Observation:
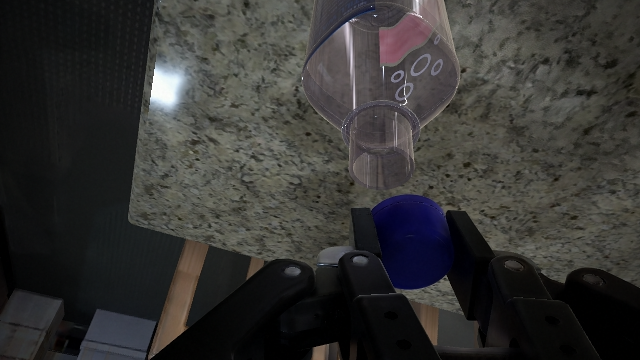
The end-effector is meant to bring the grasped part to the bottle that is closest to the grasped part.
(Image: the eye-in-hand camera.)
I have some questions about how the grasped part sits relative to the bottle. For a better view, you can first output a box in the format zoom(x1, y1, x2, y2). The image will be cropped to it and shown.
zoom(280, 110, 510, 340)
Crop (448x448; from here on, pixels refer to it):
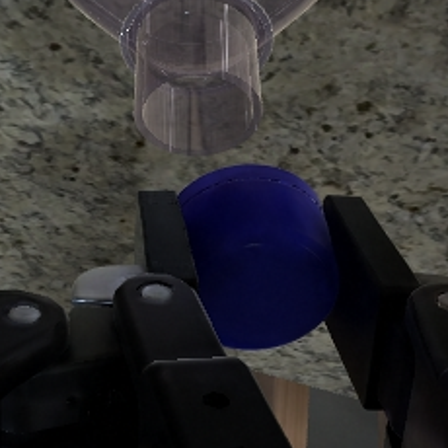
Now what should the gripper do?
Swing the grasped part's rear end 5° left and 12° farther from the camera, pivoting on its leading end. Shift the grasped part 0.0078 m left and 0.0102 m closer to the camera. Then guide it straight on.
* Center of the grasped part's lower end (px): (243, 225)
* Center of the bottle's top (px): (197, 114)
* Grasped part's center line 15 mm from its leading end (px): (254, 282)
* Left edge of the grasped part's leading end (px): (164, 231)
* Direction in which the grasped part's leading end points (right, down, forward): [0.02, -0.59, 0.81]
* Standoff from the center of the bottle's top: 0.0198 m
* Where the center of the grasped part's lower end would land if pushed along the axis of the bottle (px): (238, 147)
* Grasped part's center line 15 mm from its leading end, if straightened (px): (247, 293)
